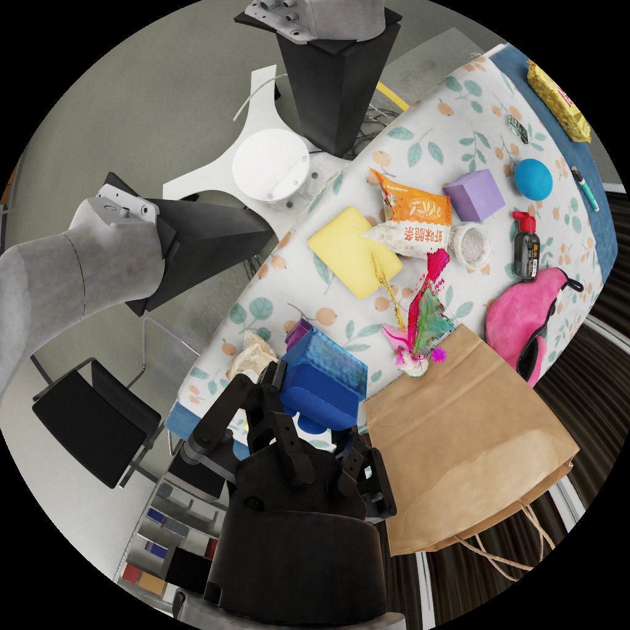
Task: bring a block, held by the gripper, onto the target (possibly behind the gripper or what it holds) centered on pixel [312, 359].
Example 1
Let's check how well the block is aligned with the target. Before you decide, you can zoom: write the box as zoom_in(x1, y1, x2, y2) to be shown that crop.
zoom_in(260, 250, 460, 450)
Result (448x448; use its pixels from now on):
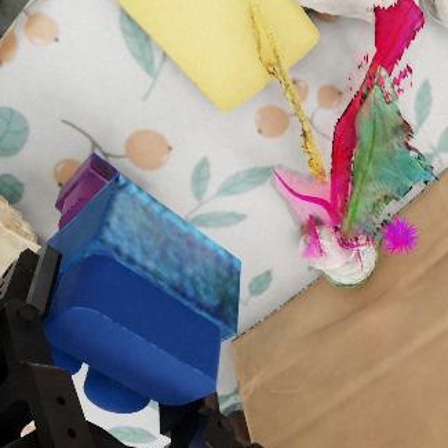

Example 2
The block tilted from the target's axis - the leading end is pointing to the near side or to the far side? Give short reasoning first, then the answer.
If it were straight, the block would be seen about 34° from end-on
It's seen about 47° from end-on
Its back end leans 47 - 34 = 13° to the far side, so its leading end points to the near side
Answer: Near side

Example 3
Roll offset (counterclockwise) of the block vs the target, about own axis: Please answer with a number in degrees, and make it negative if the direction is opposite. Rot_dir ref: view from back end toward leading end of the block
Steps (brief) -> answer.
Across its leading end, its midline runs from (72, 216) to (190, 295)
Matched to the target, that would run from (73, 215) to (190, 296)
So it's rolled about 1° counterclockwise
Answer: +1

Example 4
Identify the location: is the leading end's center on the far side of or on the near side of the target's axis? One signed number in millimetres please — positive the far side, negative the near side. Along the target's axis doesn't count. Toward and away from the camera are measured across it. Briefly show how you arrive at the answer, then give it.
Leading end at (134, 258), target at (116, 245)
Gap along the axis ≈ 34.1 mm
Pushed straight on, it lands at (136, 217)
Its miss has a component of 28.8 px to the near side
Scale that way ≈ 1.79 px/mm
Offset = 28.8 / 1.79 = 16.1 mm
Answer: -16.1

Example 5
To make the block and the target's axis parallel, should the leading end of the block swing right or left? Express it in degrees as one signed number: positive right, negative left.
-8

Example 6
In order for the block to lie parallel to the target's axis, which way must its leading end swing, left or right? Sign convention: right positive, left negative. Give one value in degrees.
-8
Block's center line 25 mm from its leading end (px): (122, 305)
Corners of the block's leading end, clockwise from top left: (35, 252), (119, 171), (243, 261), (146, 323)
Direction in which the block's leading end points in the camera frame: [0.20, -0.55, 0.81]
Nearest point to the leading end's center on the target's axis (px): (112, 288)
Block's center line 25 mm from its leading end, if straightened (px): (133, 296)
